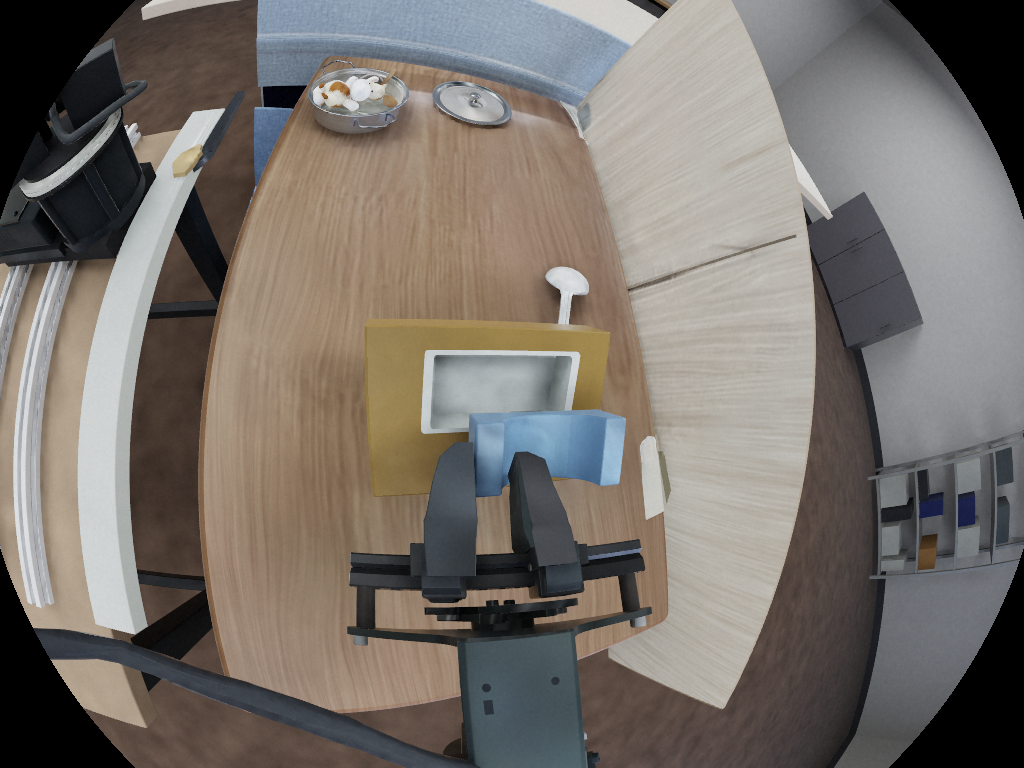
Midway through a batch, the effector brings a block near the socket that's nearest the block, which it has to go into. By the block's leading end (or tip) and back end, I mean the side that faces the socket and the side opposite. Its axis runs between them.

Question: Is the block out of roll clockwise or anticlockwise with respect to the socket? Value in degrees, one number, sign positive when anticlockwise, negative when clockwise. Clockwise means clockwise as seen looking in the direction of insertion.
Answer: 1
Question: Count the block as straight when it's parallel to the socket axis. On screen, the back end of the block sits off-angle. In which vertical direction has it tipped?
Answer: Up
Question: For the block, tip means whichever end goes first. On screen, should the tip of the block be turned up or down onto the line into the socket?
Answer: up
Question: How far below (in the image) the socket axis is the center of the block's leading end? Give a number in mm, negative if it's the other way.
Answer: 22.0
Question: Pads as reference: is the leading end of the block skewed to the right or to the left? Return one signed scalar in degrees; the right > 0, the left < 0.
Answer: -4
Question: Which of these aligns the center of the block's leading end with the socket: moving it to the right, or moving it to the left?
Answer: Left
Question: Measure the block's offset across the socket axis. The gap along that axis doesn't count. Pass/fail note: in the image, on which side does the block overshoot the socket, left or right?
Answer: Right
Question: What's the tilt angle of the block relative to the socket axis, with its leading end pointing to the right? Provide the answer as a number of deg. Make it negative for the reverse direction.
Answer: 6
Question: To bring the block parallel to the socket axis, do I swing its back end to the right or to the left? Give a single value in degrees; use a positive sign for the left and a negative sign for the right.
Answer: -6
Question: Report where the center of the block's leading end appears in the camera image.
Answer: [534, 441]
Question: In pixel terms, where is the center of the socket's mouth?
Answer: [503, 391]
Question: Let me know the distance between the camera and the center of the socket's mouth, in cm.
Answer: 17.3 cm
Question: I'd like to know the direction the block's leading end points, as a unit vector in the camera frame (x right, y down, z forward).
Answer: [-0.21, -0.09, 0.97]
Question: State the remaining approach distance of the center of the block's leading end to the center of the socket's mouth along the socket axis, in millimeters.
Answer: 12.5 mm
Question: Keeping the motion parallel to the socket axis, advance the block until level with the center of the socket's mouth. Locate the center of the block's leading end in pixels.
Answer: [525, 431]
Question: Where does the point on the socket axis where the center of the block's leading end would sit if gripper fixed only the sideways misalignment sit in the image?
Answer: [512, 400]
